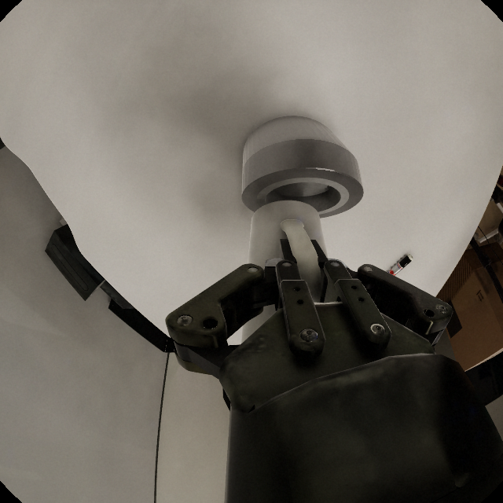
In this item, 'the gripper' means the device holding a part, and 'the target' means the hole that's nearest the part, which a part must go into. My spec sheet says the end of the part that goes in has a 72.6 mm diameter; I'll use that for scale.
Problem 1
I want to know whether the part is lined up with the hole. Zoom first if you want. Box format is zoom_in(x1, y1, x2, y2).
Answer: zoom_in(180, 80, 380, 280)
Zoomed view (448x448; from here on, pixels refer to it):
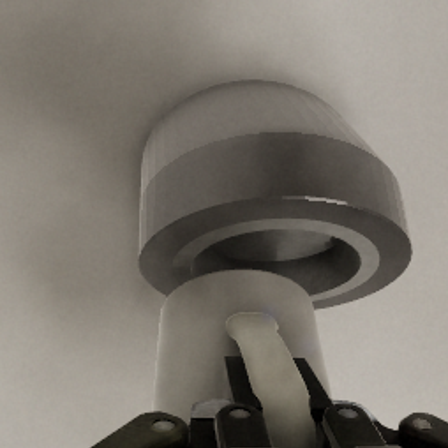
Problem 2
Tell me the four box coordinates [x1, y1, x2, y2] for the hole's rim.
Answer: [190, 229, 360, 299]
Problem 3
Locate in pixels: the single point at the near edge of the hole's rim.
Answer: (277, 229)
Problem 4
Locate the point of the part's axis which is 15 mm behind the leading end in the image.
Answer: (238, 342)
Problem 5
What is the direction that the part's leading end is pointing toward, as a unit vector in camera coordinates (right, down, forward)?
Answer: [0.01, -0.91, 0.41]
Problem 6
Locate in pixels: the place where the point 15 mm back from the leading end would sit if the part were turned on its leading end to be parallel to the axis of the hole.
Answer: (237, 345)
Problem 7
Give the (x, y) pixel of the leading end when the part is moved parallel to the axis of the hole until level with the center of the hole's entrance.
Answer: (236, 289)
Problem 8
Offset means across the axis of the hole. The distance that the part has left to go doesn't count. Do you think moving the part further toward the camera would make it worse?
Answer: No
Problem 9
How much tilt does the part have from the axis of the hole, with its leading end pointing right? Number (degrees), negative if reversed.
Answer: -2.2
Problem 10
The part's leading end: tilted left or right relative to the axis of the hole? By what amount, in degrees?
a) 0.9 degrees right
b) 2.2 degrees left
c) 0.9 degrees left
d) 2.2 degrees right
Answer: b
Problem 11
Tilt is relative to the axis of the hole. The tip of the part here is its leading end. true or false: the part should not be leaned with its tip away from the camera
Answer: true
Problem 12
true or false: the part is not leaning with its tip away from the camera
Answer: false
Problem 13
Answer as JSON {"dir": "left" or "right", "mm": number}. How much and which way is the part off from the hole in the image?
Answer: {"dir": "left", "mm": 18}
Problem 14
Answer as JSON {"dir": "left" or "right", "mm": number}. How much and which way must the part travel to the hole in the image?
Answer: {"dir": "right", "mm": 18}
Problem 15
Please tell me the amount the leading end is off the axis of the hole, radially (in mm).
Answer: 28
